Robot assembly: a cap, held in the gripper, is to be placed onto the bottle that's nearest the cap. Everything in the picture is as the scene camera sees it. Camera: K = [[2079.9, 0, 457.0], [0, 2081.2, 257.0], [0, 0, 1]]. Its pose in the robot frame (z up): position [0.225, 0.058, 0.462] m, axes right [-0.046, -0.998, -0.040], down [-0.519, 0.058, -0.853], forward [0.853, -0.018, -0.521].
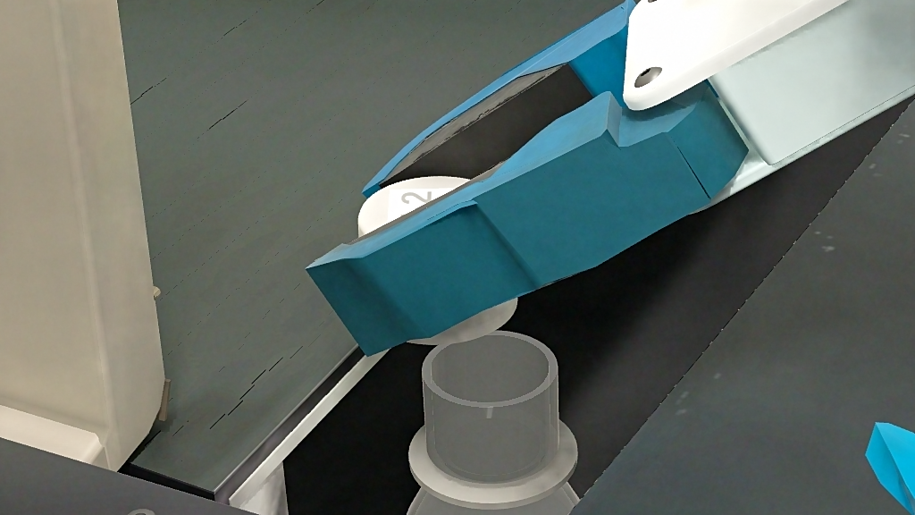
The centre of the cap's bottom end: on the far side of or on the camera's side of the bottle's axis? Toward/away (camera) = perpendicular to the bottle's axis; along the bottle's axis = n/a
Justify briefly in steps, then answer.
Lower end at (438, 300), bottle at (489, 367)
Gap along the axis ≈ 9.1 mm
Pushed straight on, it lands at (440, 330)
Its miss has a component of 40.1 px away from the camera
Scale that way ≈ 2.14 px/mm
Offset = 40.1 / 2.14 = 18.7 mm
Answer: far side
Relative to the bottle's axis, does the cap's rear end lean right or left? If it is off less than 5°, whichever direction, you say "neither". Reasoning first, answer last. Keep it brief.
Lower end at (438, 300)
10 mm back along its center line: (437, 268)
If it were straight, that would be at (437, 268)
The difference has a component of 0.4 px right
At about 3.84 px/mm, that's 0.4 / 3.84 = 0.1 mm
Its rear end leans asin(0.1 / 10) = 1° that way, so its lower end points left
Answer: neither
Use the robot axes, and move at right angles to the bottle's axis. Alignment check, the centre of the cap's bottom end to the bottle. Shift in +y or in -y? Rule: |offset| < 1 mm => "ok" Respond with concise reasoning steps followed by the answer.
Move right ≈ 12.4 mm, along [-0.02, -1.00, 0.00]
Move away from the camera ≈ -18.8 mm, along [1.00, -0.02, 0.00]
y: 12.4 × -1.0 + -18.8 × -0.02 = -12.0 mm
Answer: -y
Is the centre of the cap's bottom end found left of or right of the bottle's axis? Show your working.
Lower end at (438, 300), bottle at (489, 367)
Gap along the axis ≈ 9.1 mm
Pushed straight on, it lands at (440, 330)
Its miss has a component of 47.6 px left
Scale that way ≈ 3.83 px/mm
Offset = 47.6 / 3.83 = 12.4 mm
Answer: left
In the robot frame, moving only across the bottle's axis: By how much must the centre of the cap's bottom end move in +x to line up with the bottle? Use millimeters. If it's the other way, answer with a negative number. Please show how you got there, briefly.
Move right ≈ 12.4 mm, along [-0.02, -1.00, 0.00]
Move away from the camera ≈ -18.8 mm, along [1.00, -0.02, 0.00]
x: 12.4 × -0.02 + -18.8 × 1.0 = -19.0 mm
Answer: -19.0
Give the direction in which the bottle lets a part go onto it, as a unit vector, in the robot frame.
[0.00, 0.00, -1.00]
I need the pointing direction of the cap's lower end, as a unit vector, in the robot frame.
[0.00, 0.01, -1.00]
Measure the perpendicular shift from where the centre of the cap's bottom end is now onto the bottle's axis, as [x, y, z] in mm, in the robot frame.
[-19.0, -12.0, 0.0]
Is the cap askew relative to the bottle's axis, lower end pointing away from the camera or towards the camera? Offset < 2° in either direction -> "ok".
ok
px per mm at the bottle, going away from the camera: 2.2
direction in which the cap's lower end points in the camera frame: [0.03, 0.85, 0.52]
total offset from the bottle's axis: 22.5 mm
